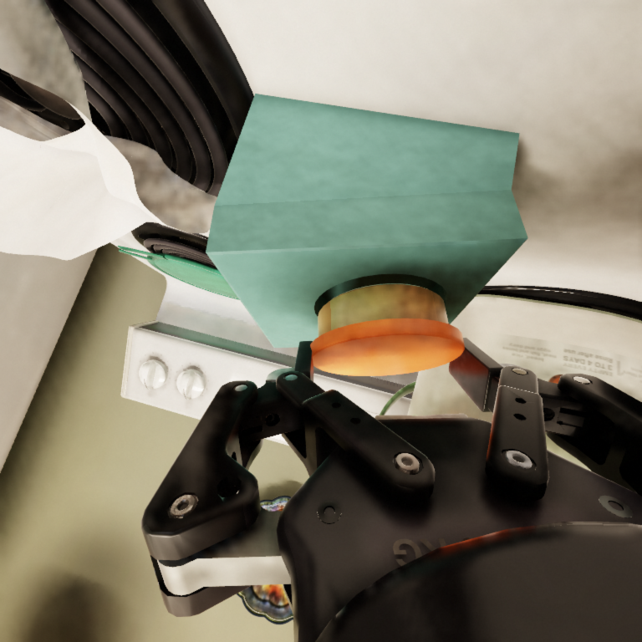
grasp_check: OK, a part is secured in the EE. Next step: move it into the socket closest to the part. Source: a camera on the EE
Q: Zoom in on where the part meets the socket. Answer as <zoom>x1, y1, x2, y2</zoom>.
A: <zoom>270, 190, 550, 470</zoom>
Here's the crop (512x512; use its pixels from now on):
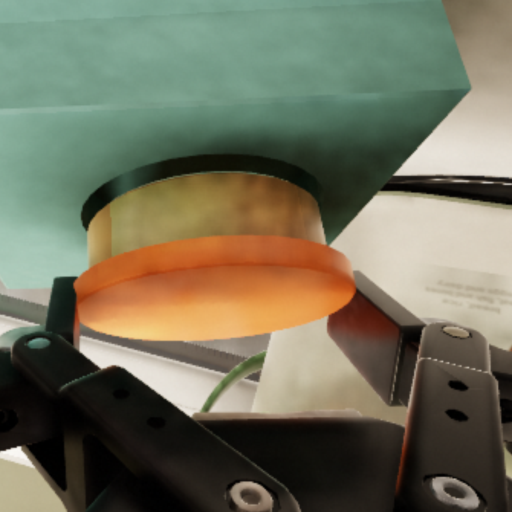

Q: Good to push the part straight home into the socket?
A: No. Move the part 0.0037 m toward the viewer. Then push it straight in.
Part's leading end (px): (198, 225)
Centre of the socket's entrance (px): (197, 217)
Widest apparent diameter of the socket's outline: 244 px
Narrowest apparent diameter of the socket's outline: 103 px
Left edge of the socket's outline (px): (83, 227)
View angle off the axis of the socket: 65 degrees
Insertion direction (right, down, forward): [0.00, -0.92, 0.39]
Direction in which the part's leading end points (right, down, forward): [-0.02, -0.92, 0.39]
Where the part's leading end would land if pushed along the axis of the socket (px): (198, 222)
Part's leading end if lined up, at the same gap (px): (198, 220)
